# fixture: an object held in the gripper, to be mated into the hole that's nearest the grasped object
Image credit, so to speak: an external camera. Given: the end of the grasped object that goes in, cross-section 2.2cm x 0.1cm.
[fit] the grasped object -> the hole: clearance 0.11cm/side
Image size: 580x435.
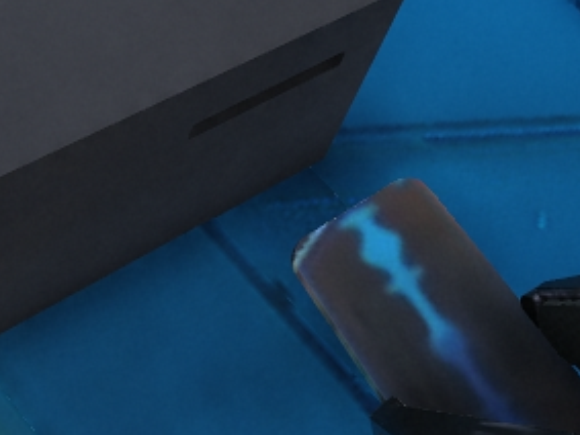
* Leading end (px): (350, 207)
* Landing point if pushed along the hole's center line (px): (254, 87)

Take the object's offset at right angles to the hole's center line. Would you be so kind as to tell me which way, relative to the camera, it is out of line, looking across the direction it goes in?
Toward the camera

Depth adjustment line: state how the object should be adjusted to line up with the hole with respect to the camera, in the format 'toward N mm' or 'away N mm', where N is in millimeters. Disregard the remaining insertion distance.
away 4.8 mm

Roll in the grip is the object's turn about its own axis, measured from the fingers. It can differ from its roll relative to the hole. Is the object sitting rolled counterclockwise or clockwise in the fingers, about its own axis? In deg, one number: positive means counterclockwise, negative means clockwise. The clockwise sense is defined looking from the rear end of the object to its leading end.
0
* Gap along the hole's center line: 18.8 mm

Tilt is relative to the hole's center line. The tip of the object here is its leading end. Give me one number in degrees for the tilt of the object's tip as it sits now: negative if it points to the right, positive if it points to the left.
-3°

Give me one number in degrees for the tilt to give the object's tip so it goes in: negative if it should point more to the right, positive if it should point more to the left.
+3°
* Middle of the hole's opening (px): (269, 93)
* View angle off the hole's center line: 69°
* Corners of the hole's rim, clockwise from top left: (192, 125), (346, 50), (339, 64), (187, 140)
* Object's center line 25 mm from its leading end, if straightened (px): (492, 384)
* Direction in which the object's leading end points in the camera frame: [-0.58, -0.78, 0.24]
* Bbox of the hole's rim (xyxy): [187, 50, 346, 140]

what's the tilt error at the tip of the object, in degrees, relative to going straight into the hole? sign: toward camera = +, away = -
+5°

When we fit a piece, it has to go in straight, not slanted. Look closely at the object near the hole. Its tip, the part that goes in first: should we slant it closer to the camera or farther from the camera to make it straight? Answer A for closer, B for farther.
B

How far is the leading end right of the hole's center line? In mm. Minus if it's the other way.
-1.0

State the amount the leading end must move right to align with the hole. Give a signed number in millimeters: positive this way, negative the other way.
1.0
